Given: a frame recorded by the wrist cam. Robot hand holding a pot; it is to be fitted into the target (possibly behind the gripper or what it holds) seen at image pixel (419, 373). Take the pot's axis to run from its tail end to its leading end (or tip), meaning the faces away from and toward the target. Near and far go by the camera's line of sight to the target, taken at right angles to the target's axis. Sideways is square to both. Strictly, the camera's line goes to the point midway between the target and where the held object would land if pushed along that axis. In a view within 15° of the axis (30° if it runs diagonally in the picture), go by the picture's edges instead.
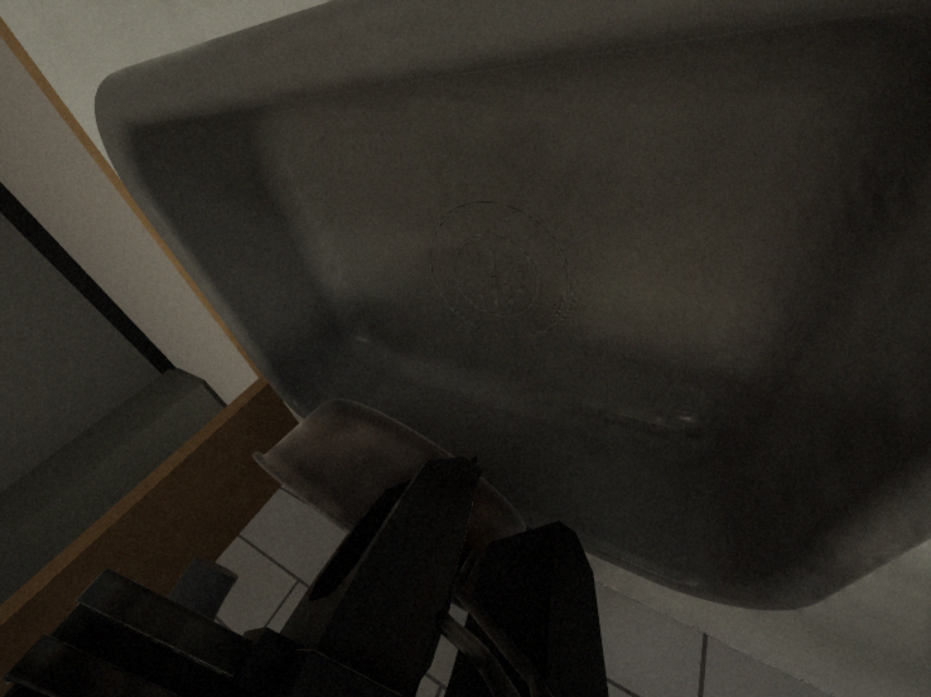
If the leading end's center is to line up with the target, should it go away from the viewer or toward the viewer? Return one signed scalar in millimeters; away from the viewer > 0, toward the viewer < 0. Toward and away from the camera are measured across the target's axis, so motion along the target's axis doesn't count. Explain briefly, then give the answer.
Leading end at (425, 462), target at (419, 373)
Gap along the axis ≈ 14.4 mm
Pushed straight in, it lands at (444, 433)
Its miss has a component of 33.9 px away from the viewer
Scale that way ≈ 1.3 px/mm
Offset = 33.9 / 1.3 = 26.1 mm
Answer: -26.1

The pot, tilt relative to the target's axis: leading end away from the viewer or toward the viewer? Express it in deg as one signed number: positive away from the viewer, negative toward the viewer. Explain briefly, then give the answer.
Leading end at (425, 462)
10 mm back along its center line: (410, 486)
If it were straight, that would be at (411, 485)
The difference has a component of 1.8 px away from the viewer
At about 0.86 px/mm, that's 1.8 / 0.86 = 2.1 mm
Its tail end leans asin(2.1 / 10) = 12° that way, so its leading end points toward the viewer
Answer: -12
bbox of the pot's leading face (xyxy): [335, 395, 526, 525]
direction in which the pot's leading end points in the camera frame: [0.52, -0.76, 0.39]
